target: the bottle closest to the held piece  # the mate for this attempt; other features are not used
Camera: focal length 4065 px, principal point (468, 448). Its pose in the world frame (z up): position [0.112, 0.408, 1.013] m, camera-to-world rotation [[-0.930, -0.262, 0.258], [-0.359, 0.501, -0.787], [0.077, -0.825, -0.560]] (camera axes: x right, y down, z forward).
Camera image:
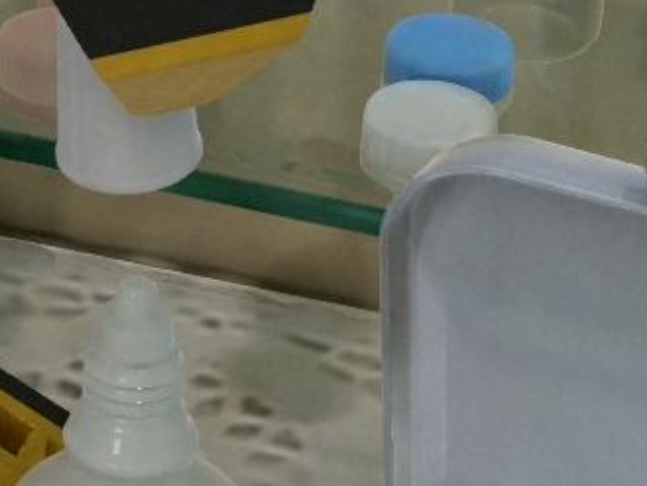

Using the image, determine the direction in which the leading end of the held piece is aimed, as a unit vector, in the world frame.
[-0.07, -0.09, -0.99]
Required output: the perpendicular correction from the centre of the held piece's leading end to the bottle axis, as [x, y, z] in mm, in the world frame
[-0.4, -4.2, 0.0]
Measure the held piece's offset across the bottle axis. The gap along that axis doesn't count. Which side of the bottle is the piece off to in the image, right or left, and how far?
Left, 2.1 mm
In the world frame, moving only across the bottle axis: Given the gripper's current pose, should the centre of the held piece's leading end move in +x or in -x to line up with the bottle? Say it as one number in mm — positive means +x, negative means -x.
-0.4
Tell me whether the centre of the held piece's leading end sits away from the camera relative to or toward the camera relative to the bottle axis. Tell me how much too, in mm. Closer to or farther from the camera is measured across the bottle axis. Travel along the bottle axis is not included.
Toward, 3.7 mm
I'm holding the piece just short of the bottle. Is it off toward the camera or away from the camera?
It's off toward the camera.
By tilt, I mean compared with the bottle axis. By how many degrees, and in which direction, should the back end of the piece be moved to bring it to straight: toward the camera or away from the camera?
2.9°, away from the camera
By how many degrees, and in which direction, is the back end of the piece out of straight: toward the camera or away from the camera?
2.9°, toward the camera
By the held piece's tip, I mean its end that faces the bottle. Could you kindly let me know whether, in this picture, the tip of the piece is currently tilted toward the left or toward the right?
The tip is tilted toward the right.
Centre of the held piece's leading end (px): (129, 154)
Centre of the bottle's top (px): (137, 282)
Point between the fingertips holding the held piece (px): (142, 64)
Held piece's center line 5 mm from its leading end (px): (127, 130)
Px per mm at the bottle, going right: 5.8
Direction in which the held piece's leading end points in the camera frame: [0.02, 0.79, 0.61]
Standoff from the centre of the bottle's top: 27.6 mm
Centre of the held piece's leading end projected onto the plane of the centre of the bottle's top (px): (124, 293)
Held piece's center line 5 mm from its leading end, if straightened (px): (130, 129)
